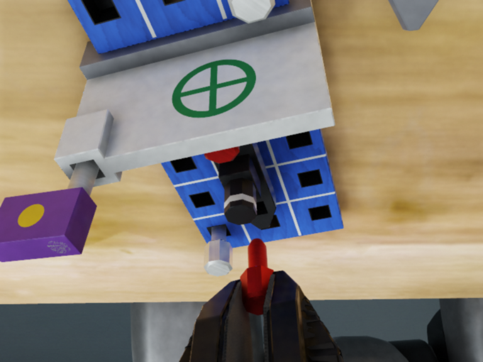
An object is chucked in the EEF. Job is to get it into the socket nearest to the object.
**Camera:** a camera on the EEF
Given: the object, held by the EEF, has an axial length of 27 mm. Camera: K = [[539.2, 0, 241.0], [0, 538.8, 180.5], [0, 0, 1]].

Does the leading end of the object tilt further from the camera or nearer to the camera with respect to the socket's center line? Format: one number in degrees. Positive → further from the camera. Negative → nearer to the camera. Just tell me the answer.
8.6
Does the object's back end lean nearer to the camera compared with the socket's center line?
Yes
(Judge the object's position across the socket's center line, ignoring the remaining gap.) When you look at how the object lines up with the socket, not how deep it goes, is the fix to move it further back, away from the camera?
Yes
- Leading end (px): (256, 242)
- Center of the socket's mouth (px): (256, 209)
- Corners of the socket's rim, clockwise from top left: (243, 204), (263, 200), (268, 213), (249, 216)
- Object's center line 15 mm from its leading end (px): (258, 275)
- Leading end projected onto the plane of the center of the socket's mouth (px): (255, 195)
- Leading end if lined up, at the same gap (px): (257, 255)
